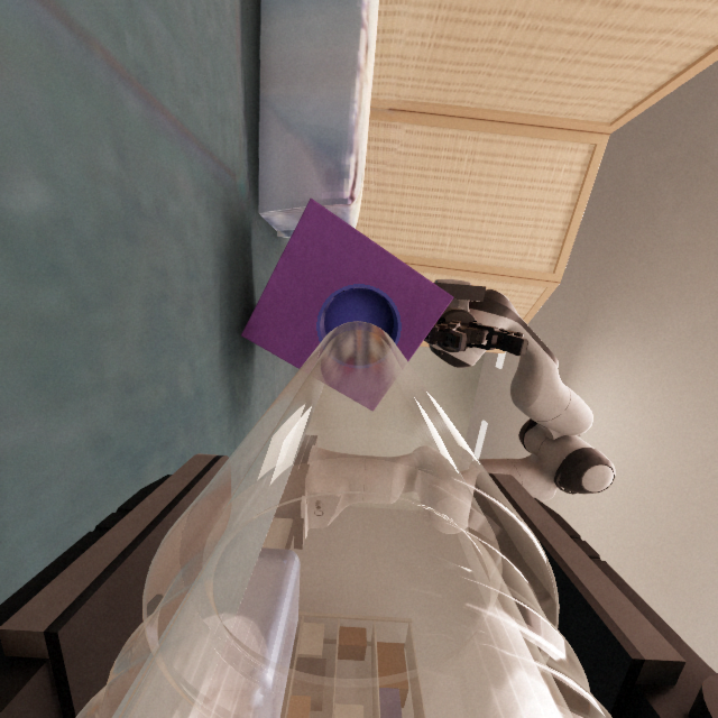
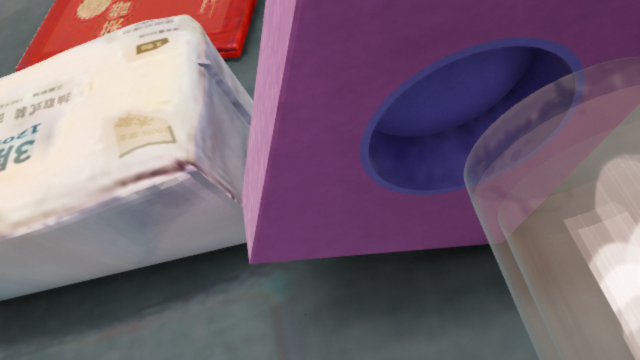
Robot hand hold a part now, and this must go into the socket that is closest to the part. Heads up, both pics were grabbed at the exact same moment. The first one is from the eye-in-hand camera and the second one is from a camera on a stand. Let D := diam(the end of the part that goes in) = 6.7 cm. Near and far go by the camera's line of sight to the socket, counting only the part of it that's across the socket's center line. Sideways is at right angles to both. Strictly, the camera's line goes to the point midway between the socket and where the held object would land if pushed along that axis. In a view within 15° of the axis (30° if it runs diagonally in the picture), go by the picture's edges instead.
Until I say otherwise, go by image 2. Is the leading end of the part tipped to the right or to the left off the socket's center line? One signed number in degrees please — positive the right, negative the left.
1
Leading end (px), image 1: (357, 360)
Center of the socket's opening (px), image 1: (359, 328)
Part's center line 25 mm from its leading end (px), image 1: (357, 369)
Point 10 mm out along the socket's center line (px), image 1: (359, 330)
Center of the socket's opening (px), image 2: (469, 130)
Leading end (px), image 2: (570, 141)
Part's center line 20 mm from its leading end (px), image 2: (604, 196)
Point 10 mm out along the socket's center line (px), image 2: (481, 153)
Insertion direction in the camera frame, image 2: [-0.19, -0.80, 0.56]
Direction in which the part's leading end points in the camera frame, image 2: [-0.18, -0.81, 0.56]
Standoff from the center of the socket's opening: 16 mm
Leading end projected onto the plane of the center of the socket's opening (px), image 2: (546, 103)
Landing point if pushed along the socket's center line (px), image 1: (357, 355)
